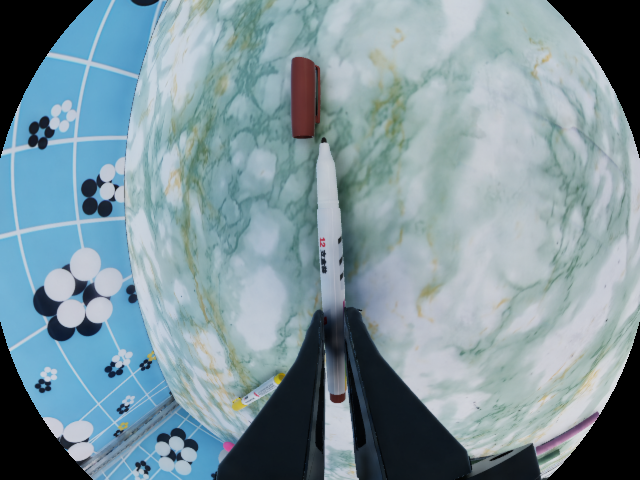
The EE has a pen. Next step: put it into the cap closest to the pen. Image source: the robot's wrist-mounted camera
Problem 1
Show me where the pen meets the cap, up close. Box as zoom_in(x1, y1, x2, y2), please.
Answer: zoom_in(290, 110, 390, 210)
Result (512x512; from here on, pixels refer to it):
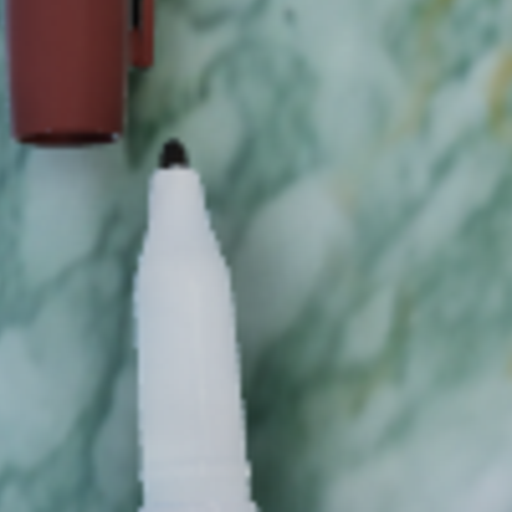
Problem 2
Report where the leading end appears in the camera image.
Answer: (172,139)
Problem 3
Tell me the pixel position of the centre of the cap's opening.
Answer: (68,139)
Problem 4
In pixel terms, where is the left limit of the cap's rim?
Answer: (17,141)
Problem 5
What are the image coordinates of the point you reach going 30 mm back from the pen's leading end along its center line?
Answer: (195,474)
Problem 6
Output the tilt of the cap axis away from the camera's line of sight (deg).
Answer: 81 degrees
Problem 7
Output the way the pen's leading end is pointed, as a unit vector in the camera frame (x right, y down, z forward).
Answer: [-0.06, -1.00, -0.06]
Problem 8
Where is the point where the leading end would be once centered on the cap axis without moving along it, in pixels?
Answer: (68,151)
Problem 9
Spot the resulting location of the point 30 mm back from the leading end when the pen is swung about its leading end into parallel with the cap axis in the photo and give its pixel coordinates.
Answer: (174,473)
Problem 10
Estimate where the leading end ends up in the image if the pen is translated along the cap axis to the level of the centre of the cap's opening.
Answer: (172,127)
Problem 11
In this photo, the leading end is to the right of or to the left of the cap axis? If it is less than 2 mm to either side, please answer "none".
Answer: right
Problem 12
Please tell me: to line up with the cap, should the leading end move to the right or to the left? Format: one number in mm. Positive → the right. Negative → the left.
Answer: -9.4
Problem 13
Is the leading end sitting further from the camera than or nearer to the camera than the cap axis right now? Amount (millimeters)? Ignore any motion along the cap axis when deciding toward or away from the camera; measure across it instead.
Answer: Hard to tell from this view: probably between 10.0 mm nearer and 3.0 mm further. A closer look or another angle would help.
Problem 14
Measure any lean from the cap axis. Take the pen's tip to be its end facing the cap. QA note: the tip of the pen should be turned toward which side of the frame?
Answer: Right
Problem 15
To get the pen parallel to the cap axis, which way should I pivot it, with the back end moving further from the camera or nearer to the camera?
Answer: further
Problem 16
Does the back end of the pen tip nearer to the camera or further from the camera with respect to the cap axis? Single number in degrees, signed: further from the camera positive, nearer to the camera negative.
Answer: -14
